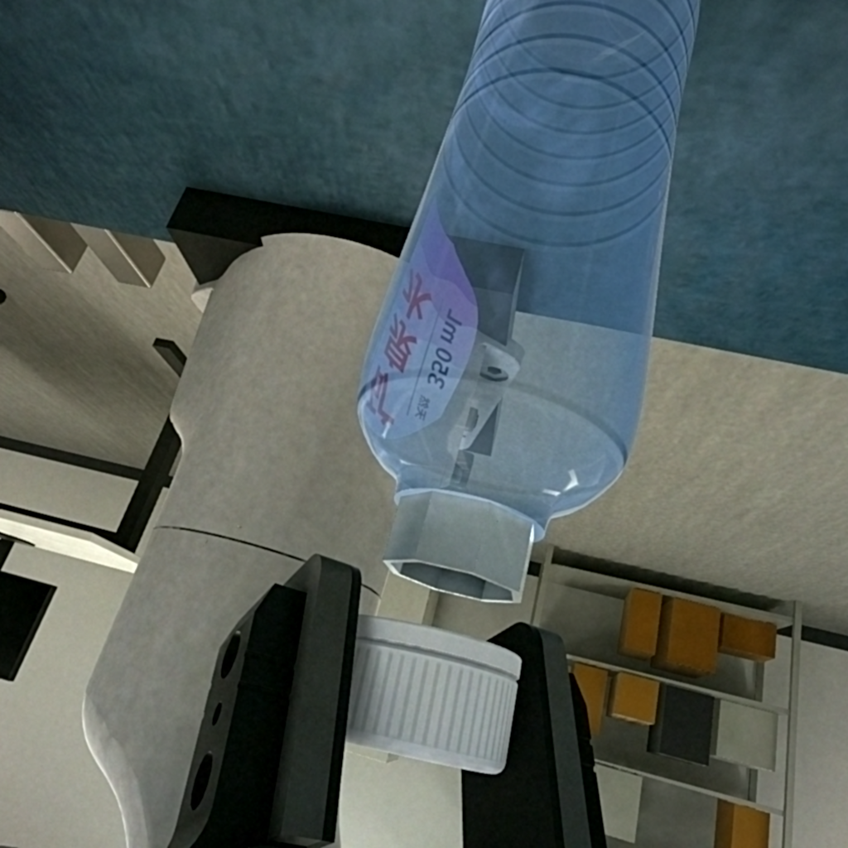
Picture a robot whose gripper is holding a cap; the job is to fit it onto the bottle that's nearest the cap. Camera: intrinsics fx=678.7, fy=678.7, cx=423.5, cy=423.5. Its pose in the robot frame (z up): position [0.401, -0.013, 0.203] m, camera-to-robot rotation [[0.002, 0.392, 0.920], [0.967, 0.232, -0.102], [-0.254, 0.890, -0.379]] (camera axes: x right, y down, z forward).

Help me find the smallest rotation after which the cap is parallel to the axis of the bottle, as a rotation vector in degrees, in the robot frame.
[3, 2, 0]

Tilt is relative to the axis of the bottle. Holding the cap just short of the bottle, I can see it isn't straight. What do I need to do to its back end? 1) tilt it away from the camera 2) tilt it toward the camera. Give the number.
1

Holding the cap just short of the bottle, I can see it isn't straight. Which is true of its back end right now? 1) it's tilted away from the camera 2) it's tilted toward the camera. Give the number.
2

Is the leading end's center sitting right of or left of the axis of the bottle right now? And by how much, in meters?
left, 0.0030 m

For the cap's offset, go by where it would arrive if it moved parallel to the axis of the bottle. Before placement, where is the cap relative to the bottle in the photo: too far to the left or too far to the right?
It's too far to the left.

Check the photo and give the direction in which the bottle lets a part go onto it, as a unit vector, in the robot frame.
[0.00, 0.00, -1.00]

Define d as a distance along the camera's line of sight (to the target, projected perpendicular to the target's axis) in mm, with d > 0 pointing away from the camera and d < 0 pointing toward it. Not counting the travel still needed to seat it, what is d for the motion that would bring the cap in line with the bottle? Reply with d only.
13.3

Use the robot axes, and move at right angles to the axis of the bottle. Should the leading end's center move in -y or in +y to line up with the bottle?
+y

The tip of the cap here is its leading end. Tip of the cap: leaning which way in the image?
Left

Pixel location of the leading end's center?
(421, 638)

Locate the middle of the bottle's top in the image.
(452, 582)

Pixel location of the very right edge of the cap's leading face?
(520, 660)

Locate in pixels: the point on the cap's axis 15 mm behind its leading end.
(401, 737)

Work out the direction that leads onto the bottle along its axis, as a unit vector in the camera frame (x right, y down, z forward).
[0.25, -0.89, 0.38]

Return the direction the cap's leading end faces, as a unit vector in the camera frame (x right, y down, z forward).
[0.20, -0.89, 0.41]

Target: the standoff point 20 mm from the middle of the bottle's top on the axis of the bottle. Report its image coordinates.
(425, 692)

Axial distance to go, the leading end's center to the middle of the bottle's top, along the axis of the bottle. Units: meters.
0.0126 m

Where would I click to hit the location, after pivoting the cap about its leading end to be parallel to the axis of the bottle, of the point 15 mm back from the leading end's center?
(396, 736)

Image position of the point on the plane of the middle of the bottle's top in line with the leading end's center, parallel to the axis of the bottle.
(439, 564)

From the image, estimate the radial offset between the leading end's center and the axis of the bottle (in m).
0.0136 m
